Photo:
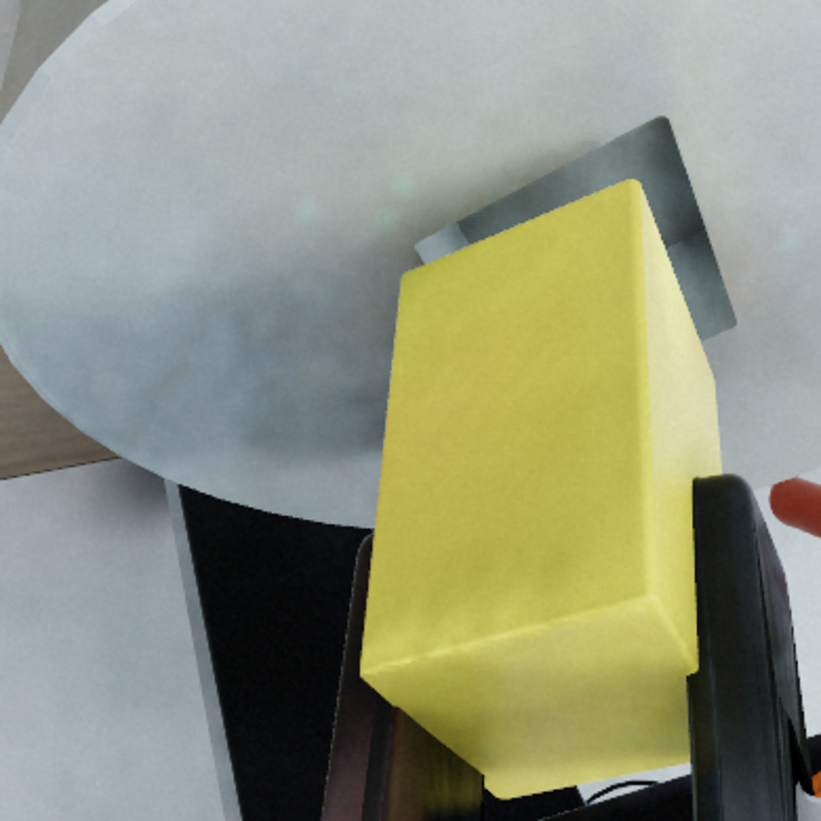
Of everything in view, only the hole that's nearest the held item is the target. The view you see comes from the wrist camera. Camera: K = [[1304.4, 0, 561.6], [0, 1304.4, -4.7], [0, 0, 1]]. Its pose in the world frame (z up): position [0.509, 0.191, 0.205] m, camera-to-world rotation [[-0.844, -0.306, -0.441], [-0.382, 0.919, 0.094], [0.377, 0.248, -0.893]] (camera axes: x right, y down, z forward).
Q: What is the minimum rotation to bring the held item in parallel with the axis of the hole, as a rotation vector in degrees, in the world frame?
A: [4, -4, 3]
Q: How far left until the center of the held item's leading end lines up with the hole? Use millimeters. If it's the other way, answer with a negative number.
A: -2.8
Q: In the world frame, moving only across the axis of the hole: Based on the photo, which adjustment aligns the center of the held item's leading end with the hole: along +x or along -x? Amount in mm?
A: -x, 2.2 mm
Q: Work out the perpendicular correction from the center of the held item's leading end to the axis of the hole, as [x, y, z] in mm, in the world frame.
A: [-2.2, -1.4, 0.9]
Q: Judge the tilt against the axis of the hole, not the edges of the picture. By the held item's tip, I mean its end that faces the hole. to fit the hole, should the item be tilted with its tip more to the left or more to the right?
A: left
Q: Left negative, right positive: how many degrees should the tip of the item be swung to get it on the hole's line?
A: -6°
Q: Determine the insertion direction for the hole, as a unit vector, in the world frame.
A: [0.00, -0.53, -0.85]
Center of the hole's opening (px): (585, 287)
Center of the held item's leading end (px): (565, 328)
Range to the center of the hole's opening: 14.6 cm
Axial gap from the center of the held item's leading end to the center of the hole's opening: 4.6 mm
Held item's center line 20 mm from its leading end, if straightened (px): (590, 511)
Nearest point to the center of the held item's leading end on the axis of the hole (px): (591, 323)
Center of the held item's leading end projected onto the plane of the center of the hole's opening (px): (560, 291)
